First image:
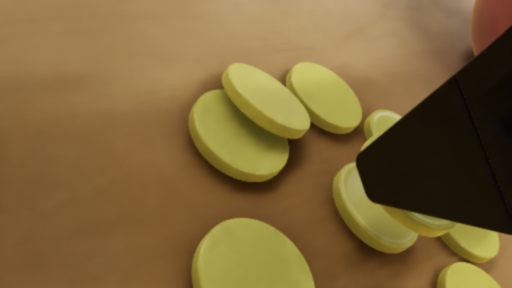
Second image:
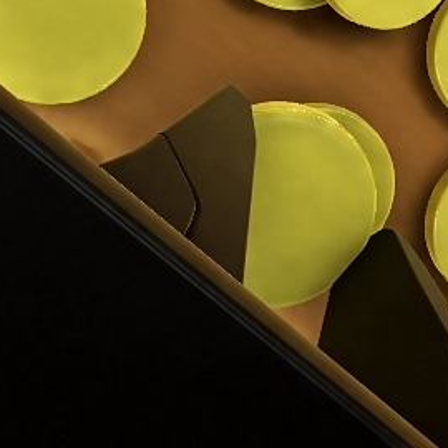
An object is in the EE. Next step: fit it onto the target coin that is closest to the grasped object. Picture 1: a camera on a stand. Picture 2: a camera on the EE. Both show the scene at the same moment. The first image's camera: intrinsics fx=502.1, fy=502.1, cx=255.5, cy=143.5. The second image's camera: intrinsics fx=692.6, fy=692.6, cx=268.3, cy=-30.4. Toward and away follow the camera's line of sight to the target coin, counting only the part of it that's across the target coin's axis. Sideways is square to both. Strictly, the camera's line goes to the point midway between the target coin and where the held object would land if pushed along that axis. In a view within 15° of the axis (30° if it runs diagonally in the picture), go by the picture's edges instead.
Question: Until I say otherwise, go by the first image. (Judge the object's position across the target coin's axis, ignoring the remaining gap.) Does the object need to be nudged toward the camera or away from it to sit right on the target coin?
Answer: Away from it
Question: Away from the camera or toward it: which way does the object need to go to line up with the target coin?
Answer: away
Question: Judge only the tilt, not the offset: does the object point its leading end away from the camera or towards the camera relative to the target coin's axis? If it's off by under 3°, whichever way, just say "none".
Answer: none
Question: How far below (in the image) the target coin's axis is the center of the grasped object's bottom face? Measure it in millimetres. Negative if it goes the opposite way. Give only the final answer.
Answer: +0.6
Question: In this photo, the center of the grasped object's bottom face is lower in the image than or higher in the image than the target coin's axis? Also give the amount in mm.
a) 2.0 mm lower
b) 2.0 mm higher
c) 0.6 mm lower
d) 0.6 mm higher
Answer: c
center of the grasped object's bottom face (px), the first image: (405, 185)
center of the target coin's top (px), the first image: (380, 202)
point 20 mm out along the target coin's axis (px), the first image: (431, 161)
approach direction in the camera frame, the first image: [-0.50, 0.59, 0.63]
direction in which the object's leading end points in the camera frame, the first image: [-0.49, 0.60, 0.63]
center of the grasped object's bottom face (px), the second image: (273, 199)
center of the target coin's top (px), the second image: (316, 190)
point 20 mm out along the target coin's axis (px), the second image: (350, 244)
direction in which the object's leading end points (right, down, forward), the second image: [-0.18, -0.06, 0.98]
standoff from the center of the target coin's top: 16.5 mm
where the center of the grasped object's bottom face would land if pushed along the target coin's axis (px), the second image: (255, 159)
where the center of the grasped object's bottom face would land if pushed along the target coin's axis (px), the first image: (362, 219)
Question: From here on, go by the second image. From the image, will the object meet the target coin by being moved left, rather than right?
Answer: No
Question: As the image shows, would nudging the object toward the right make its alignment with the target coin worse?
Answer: No
